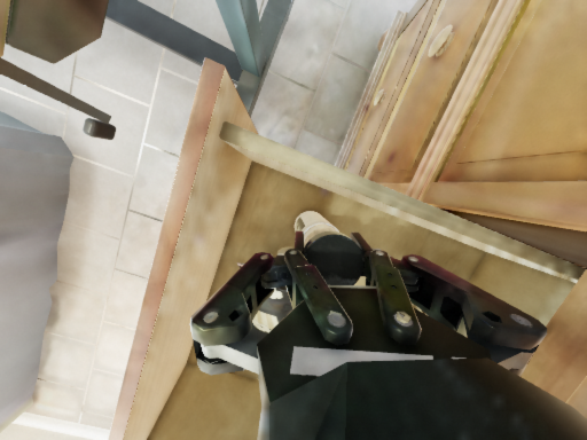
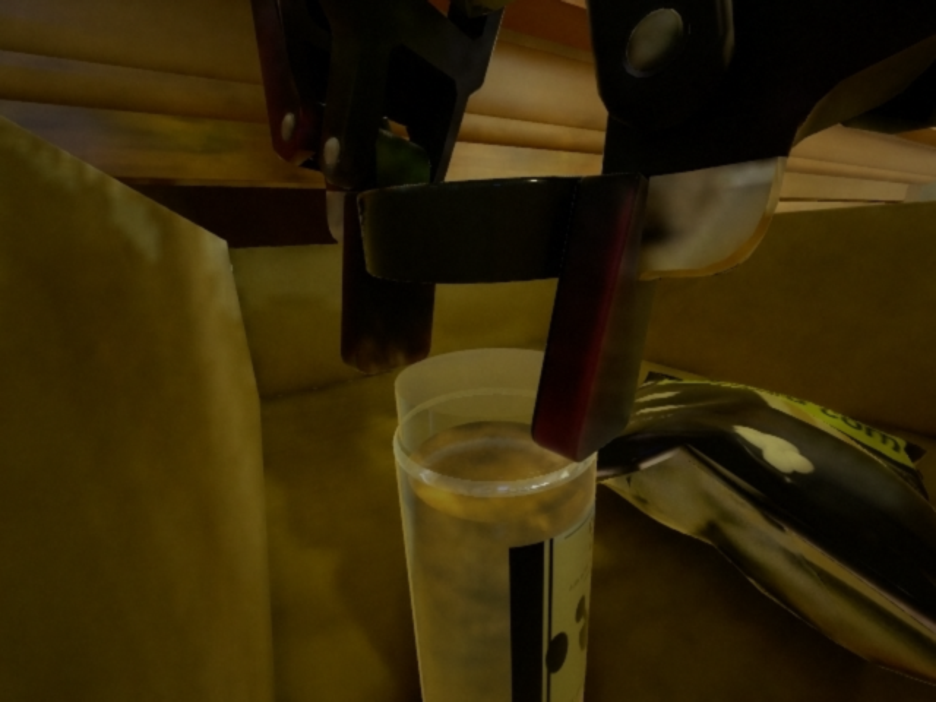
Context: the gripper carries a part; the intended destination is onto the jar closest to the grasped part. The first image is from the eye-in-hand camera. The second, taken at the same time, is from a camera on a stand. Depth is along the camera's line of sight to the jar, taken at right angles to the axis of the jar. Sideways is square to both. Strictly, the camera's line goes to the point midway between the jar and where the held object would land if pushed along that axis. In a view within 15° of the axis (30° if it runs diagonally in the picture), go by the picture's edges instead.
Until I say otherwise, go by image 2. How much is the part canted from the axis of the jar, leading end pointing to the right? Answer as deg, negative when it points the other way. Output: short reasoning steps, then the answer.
Leading end at (489, 260)
10 mm back along its center line: (488, 203)
If it were straight, that would be at (488, 203)
The difference has a component of 0.4 px to the left
At about 5.66 px/mm, that's 0.4 / 5.66 = 0.1 mm
Its back end leans asin(0.1 / 10) = 1° that way, so its leading end points to the right
Final answer: 1
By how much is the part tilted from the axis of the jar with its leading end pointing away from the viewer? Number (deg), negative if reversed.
4
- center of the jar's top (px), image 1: (324, 248)
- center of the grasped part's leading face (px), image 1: (329, 258)
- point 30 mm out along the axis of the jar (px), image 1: (332, 263)
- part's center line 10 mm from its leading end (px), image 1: (332, 263)
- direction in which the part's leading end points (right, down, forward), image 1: [-0.01, -0.14, 0.99]
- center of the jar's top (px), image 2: (491, 373)
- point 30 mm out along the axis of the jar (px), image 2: (488, 217)
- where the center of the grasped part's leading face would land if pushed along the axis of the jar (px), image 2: (492, 373)
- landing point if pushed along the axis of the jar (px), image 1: (323, 248)
